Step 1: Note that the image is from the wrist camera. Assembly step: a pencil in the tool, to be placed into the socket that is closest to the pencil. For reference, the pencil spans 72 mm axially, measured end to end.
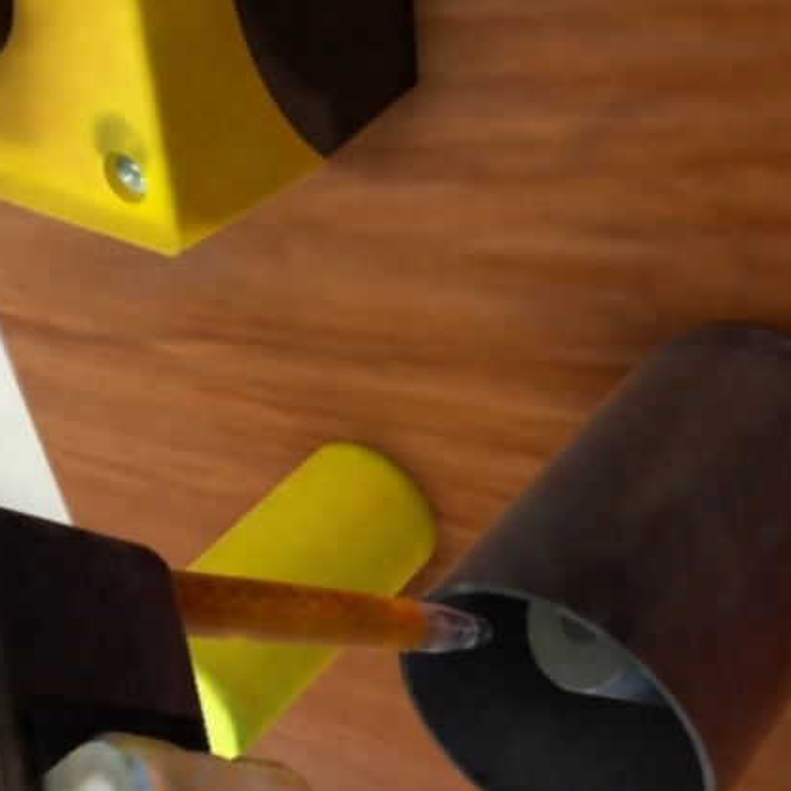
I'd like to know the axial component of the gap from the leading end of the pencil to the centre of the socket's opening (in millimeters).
22.2 mm

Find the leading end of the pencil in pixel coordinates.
(480, 632)

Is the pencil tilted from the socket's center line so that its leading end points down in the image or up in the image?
up

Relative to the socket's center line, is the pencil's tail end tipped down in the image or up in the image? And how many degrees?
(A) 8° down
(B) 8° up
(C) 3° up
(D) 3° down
D

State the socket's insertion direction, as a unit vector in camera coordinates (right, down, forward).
[0.82, 0.20, 0.54]

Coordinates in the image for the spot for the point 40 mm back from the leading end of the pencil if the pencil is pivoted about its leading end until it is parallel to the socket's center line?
(202, 581)

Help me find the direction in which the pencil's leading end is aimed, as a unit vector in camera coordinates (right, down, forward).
[0.77, 0.15, 0.62]

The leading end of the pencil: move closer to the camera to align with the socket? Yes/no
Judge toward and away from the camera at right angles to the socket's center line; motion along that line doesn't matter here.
no

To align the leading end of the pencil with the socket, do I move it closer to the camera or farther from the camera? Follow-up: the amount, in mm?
farther, 4.9 mm

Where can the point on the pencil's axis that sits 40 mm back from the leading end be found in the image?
(222, 607)

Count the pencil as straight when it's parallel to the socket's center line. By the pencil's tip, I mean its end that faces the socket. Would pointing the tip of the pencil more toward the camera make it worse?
No

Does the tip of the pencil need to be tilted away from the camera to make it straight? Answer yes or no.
no

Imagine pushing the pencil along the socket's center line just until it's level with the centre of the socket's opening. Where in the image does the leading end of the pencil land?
(606, 655)
